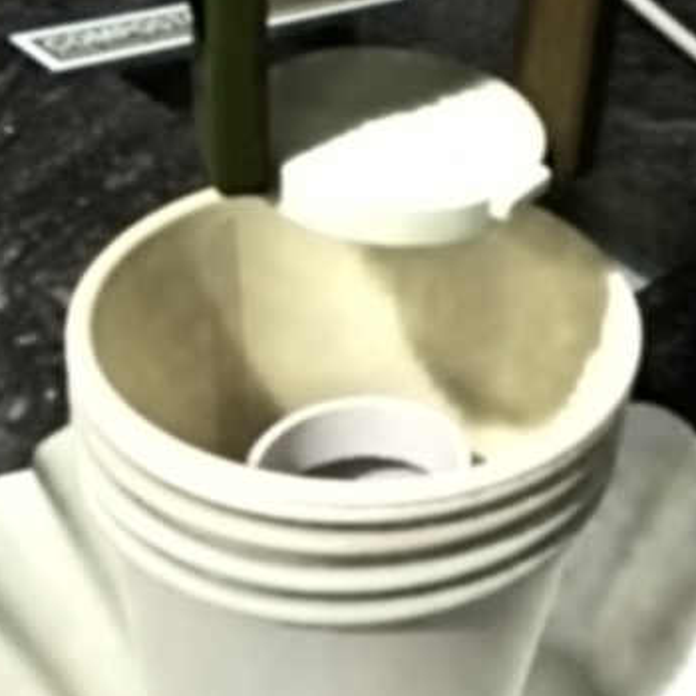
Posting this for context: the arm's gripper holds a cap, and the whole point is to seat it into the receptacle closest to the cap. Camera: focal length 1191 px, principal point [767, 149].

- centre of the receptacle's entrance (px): [376, 302]
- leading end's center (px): [393, 159]
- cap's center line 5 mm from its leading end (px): [397, 131]
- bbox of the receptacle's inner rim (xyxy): [91, 175, 620, 481]
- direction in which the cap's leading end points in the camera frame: [-0.27, 0.83, 0.48]
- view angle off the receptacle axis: 53°
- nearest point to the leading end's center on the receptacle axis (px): [390, 160]
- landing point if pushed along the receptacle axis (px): [378, 301]
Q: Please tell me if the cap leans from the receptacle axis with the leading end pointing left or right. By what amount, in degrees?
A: 1° left
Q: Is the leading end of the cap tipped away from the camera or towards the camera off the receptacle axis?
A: away
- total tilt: 3°
